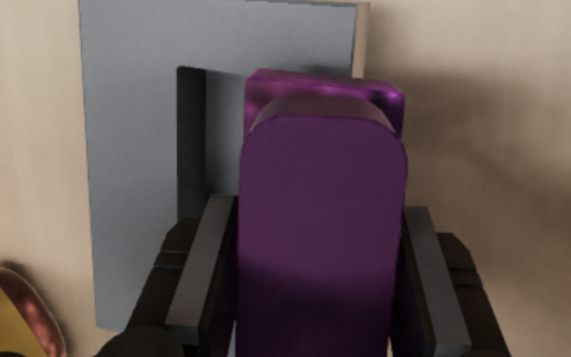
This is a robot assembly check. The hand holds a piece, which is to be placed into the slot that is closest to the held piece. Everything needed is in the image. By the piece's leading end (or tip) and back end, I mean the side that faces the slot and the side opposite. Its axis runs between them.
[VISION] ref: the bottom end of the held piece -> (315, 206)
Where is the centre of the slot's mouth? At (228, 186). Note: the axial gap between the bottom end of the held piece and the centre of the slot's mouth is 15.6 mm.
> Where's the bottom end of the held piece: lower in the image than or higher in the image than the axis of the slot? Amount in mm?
3.3 mm higher
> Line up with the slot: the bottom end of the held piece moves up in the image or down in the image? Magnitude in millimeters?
3.3 mm down
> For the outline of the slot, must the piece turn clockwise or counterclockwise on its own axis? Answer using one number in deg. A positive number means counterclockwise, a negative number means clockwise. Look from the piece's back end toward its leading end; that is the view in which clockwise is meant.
-0.9
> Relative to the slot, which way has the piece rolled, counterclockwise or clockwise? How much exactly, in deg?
0.9° counterclockwise
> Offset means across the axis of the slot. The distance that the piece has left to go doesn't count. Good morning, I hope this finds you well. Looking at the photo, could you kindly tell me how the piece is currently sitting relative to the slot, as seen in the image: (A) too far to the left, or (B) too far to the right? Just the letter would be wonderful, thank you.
B
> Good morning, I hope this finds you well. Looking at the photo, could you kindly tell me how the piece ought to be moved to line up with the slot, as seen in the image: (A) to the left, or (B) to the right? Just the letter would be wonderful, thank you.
A
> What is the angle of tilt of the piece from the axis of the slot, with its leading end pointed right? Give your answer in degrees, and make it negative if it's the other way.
-11.4
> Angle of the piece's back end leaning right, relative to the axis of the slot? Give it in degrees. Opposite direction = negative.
11.4
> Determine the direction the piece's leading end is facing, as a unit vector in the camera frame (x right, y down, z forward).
[0.07, -0.26, 0.96]
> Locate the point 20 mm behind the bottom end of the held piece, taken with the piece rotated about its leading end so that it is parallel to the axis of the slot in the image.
(295, 244)
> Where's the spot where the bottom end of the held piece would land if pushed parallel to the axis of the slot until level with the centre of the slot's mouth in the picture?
(327, 184)
